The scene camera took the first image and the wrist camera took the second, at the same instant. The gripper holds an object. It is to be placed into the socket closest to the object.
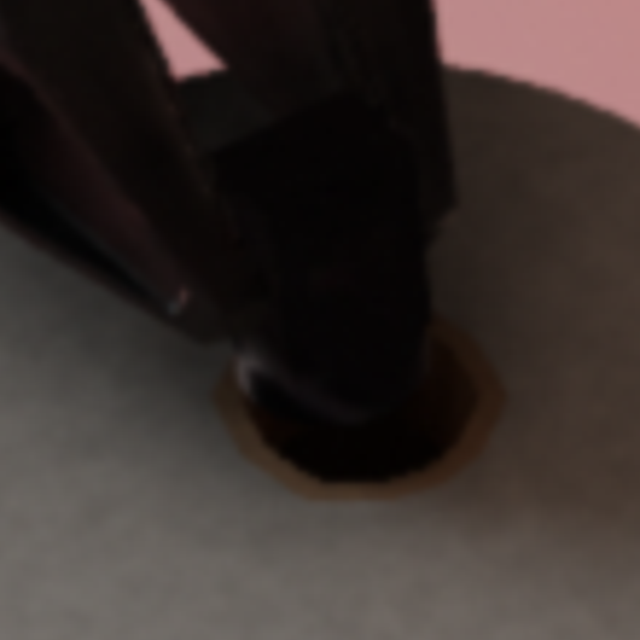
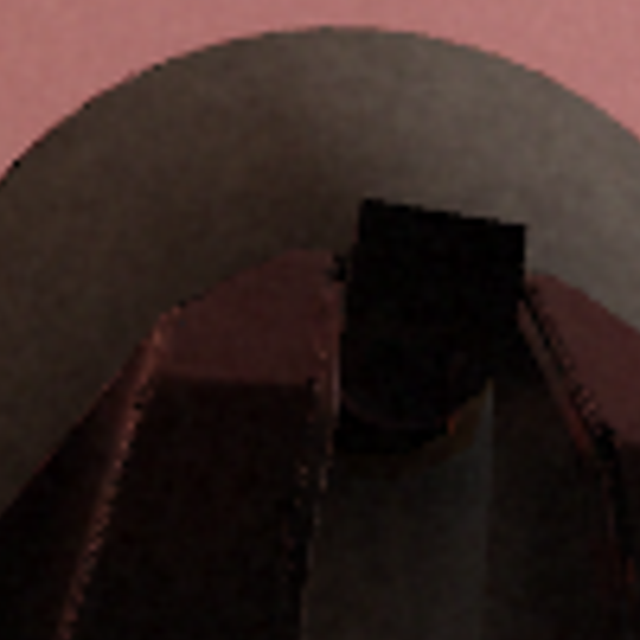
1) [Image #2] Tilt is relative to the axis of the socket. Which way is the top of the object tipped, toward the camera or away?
toward
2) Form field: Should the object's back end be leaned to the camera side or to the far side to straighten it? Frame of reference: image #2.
The back end should be leaned 8° to the far side.
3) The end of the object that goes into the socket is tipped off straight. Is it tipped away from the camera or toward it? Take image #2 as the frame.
away
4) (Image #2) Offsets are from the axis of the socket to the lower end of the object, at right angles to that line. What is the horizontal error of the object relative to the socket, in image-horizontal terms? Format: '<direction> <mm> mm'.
right 1.7 mm
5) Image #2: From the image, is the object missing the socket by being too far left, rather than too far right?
No
